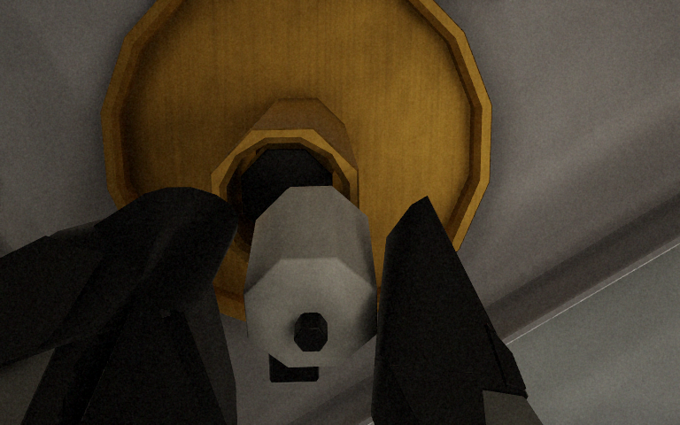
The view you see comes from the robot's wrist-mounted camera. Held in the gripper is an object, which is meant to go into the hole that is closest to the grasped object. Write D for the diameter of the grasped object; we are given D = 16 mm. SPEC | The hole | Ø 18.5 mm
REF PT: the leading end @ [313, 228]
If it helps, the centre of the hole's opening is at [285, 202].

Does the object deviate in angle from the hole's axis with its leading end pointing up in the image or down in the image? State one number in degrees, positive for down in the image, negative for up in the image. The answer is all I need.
-14
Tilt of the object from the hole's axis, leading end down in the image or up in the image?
Up
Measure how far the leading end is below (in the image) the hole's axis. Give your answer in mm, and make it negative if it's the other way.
2.9
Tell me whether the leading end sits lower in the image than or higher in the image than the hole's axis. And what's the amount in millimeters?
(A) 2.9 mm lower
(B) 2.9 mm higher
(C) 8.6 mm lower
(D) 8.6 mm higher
A
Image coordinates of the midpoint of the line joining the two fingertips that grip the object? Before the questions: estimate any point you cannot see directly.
[313, 239]
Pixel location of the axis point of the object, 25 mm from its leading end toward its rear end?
[311, 330]
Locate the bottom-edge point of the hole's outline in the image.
[286, 262]
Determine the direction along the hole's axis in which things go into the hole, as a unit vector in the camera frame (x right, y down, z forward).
[-0.02, -0.22, 0.97]
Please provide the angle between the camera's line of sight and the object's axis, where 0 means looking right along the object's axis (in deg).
28°
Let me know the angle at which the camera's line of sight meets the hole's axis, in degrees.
12°
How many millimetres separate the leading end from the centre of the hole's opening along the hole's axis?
Hard to tell from nearly end-on: probably 0 to 7 mm. A look from the side would help.
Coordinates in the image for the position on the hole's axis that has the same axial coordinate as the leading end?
[283, 209]
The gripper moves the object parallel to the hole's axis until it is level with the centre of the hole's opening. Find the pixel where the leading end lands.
[313, 220]
